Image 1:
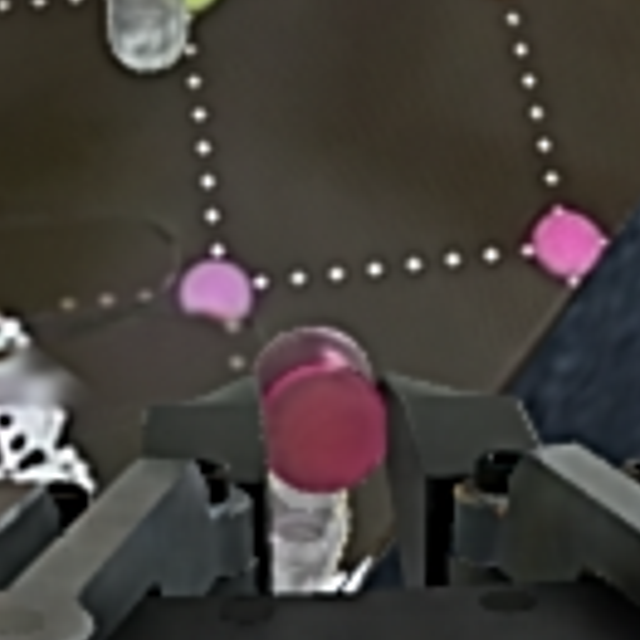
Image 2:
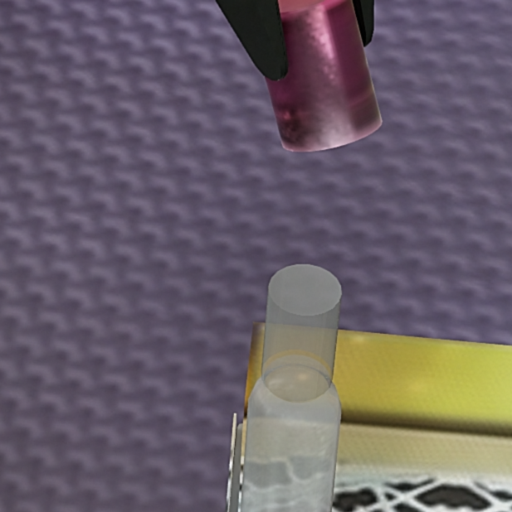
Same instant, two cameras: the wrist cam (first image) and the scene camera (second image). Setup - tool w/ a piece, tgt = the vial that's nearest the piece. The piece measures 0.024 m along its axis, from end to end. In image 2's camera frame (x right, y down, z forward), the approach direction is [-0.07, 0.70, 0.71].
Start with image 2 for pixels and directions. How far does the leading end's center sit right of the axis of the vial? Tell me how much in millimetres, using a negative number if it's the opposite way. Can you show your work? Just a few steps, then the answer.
Leading end at [332, 133], vial at [305, 289]
Gap along the axis ≈ 35.9 mm
Pushed straight on, it lands at [316, 289]
Its miss has a component of 11.7 px right
Scale that way ≈ 5.87 px/mm
Offset = 11.7 / 5.87 = 2.0 mm
=> 2.0
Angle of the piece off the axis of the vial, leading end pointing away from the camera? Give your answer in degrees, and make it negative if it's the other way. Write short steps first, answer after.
If it were straight, the piece would be seen about 48° from end-on
It's seen about 75° from end-on
Its rear end leans 75 - 48 = 27° away from the camera, so its leading end points toward the camera
=> -27
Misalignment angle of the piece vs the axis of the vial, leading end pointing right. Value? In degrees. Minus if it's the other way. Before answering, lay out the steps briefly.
Leading end at [332, 133]
20 mm back along its center line: [303, 18]
If it were straight, that would be at [341, 41]
The difference has a component of 40.4 px left
At about 6.2 px/mm, that's 40.4 / 6.2 = 6.5 mm
Its rear end leans asin(6.5 / 20) = 19° that way, so its leading end points right
=> 19
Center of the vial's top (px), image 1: [309, 471]
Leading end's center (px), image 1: [311, 388]
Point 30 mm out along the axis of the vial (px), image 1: [322, 409]
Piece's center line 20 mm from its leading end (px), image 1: [321, 423]
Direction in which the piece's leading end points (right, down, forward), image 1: [0.00, -0.09, 1.00]
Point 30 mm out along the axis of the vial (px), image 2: [317, 160]
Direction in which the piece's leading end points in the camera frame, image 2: [0.24, 0.92, 0.31]
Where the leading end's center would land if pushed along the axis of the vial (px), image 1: [297, 465]
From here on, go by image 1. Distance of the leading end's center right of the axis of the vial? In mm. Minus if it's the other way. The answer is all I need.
-2.0
